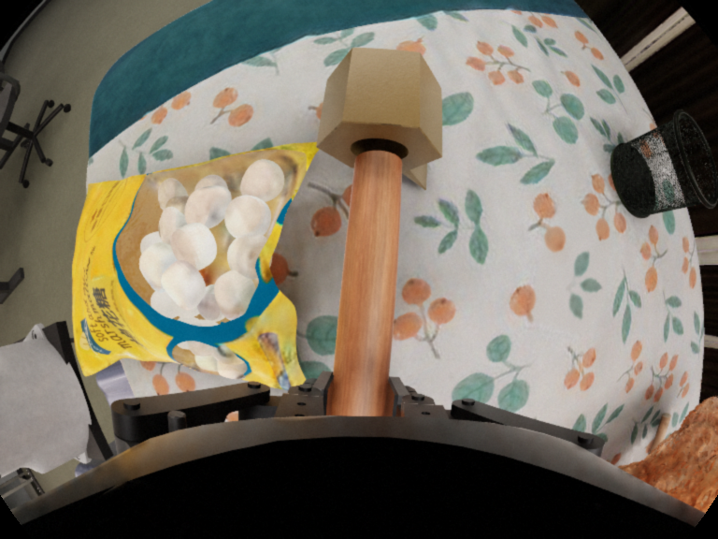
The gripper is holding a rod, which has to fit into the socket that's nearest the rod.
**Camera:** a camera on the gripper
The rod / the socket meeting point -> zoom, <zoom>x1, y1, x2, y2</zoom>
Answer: <zoom>230, 100, 490, 360</zoom>
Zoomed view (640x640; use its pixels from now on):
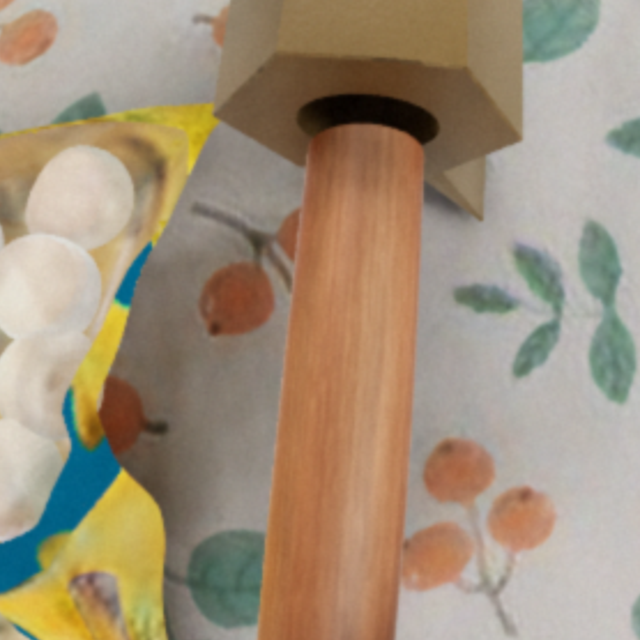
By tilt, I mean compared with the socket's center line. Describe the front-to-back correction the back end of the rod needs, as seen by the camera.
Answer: Leaning away from the camera
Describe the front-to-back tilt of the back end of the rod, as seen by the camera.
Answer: Leaning toward the camera
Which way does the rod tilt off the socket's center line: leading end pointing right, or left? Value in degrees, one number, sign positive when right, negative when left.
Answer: 0
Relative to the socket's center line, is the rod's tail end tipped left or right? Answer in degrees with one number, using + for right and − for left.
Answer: 0
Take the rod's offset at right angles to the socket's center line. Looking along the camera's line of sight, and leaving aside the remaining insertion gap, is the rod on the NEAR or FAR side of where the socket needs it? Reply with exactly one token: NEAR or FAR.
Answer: FAR
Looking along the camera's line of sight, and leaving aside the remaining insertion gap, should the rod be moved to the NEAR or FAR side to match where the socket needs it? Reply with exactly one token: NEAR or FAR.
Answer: NEAR
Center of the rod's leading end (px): [366, 152]
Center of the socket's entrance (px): [367, 125]
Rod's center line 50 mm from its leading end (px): [350, 368]
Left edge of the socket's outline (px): [295, 120]
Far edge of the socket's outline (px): [365, 151]
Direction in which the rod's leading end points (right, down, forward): [0.08, -0.99, 0.13]
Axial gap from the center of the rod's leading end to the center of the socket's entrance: 4.3 mm
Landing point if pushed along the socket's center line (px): [367, 134]
